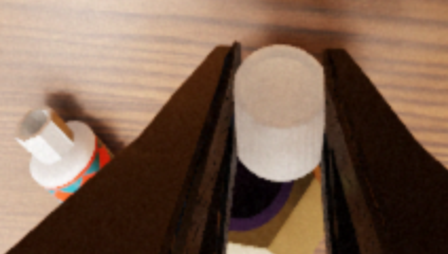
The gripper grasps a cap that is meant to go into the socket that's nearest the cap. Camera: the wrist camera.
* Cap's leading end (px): [279, 133]
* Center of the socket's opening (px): [242, 170]
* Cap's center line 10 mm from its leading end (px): [280, 106]
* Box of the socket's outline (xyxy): [201, 126, 284, 218]
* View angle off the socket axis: 24°
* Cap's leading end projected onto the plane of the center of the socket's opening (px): [297, 158]
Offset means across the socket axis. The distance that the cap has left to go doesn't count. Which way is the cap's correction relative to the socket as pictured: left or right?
Left
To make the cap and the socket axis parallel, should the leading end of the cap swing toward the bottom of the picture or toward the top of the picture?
Up
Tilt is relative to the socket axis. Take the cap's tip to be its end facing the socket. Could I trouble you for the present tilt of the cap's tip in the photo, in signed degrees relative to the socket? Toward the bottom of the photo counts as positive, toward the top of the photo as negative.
+5°
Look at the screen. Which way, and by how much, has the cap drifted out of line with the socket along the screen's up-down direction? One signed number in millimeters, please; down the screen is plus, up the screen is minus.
-1.2 mm
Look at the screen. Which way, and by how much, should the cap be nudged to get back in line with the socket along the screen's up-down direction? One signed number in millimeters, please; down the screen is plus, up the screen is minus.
+1.2 mm
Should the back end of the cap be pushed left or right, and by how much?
Left, 16°
